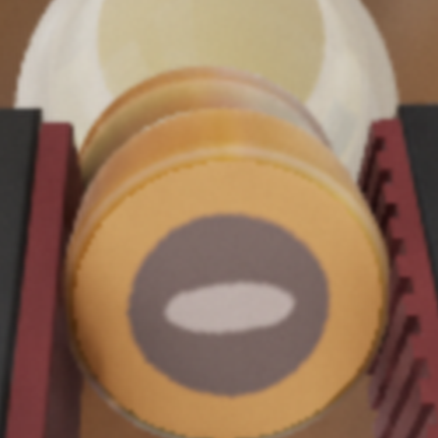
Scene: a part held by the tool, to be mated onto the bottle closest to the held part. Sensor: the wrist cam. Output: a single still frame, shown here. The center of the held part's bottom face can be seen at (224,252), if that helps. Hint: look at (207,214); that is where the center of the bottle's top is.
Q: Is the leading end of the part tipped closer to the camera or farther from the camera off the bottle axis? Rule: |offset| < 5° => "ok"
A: ok

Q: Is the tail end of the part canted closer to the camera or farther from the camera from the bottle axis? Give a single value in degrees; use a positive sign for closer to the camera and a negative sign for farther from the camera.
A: -1

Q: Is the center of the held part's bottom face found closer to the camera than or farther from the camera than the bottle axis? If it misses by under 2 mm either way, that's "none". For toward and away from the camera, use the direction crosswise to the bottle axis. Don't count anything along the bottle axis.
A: none

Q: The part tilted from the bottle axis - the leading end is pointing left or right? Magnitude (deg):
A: Left, 2°
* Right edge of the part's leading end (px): (370,249)
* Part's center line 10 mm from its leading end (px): (228,291)
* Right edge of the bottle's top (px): (342,213)
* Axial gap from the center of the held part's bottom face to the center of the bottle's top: 12.9 mm
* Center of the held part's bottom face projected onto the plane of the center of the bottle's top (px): (222,213)
